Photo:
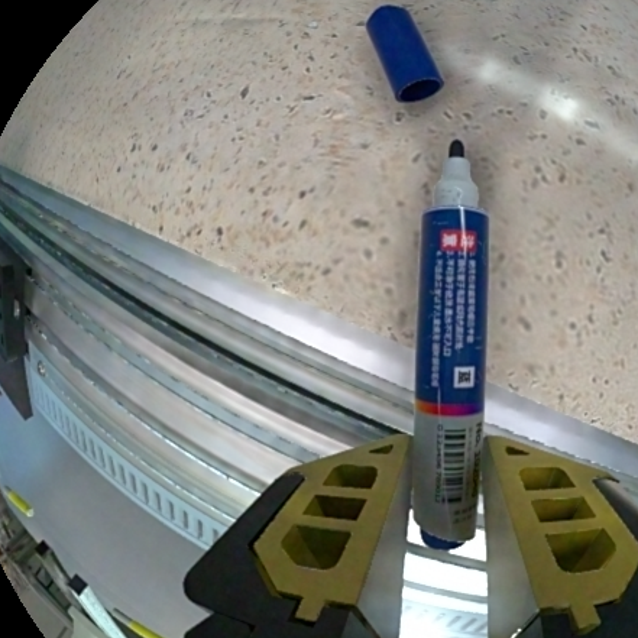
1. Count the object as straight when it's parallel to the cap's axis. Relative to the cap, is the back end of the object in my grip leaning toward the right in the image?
No
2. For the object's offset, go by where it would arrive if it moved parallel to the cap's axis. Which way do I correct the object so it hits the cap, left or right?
left
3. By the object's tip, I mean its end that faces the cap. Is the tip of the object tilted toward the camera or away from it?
away
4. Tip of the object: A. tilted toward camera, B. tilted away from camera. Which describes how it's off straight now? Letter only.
B
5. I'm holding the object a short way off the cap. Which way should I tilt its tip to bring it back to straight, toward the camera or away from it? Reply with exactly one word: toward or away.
toward
